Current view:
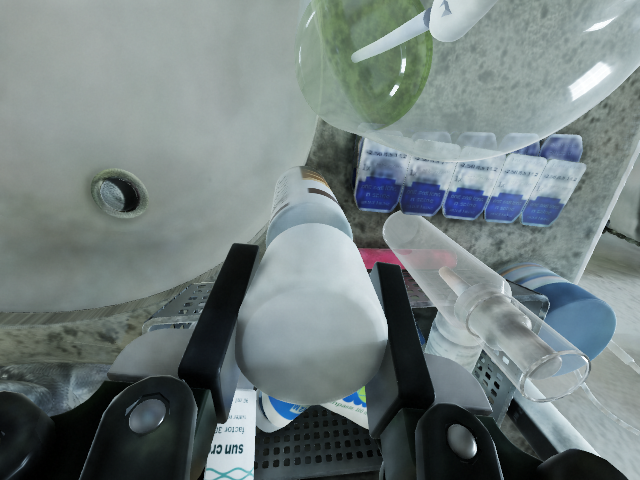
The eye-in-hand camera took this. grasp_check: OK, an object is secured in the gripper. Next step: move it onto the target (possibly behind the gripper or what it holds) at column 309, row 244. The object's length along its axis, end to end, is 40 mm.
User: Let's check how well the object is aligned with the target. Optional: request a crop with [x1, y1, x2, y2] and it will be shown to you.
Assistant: [160, 170, 470, 480]
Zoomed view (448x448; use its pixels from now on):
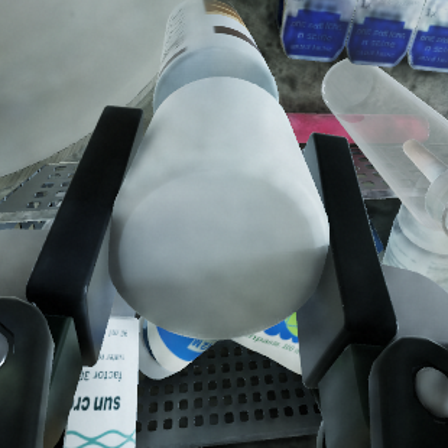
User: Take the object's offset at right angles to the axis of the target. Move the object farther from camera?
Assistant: No
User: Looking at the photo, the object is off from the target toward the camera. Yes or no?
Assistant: No
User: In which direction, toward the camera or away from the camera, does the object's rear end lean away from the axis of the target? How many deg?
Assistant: toward, 7°
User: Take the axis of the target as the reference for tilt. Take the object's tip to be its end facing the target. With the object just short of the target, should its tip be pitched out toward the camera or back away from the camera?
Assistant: Out toward the camera
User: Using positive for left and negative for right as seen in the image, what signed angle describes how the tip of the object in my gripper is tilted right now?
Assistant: -4°
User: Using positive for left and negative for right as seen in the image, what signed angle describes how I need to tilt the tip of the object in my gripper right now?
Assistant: 4°
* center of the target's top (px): [216, 107]
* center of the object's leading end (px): [219, 145]
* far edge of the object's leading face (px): [228, 208]
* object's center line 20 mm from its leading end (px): [218, 188]
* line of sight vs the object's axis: 24°
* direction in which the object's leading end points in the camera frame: [-0.02, -0.31, 0.95]
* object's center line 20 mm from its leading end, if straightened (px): [226, 198]
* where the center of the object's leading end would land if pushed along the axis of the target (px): [215, 114]
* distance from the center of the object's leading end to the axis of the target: 2 mm
